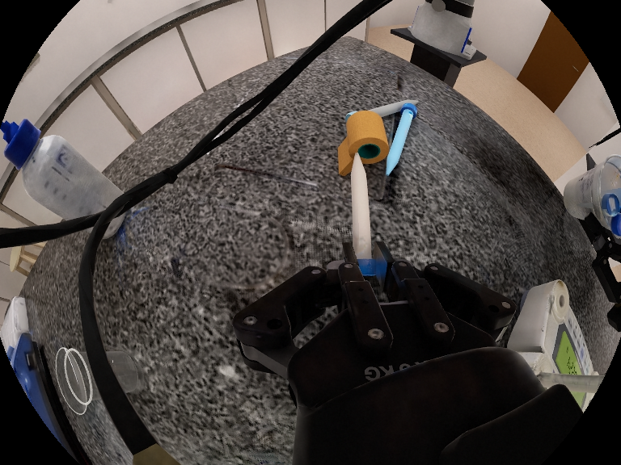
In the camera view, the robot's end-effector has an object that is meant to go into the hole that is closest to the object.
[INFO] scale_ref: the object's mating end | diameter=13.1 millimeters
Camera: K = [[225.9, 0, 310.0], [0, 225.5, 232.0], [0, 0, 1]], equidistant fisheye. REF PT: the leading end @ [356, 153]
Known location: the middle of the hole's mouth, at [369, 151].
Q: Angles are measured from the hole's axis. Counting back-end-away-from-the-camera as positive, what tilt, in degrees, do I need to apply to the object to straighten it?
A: -6 degrees

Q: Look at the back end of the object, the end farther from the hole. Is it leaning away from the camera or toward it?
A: Away

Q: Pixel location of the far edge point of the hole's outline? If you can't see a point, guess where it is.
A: [369, 157]

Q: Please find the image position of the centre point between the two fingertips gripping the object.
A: [362, 254]

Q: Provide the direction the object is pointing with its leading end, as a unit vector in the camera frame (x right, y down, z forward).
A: [0.02, -0.97, 0.25]

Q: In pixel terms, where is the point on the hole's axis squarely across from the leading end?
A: [369, 153]

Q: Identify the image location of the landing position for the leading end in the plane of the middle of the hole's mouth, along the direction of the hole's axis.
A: [356, 152]
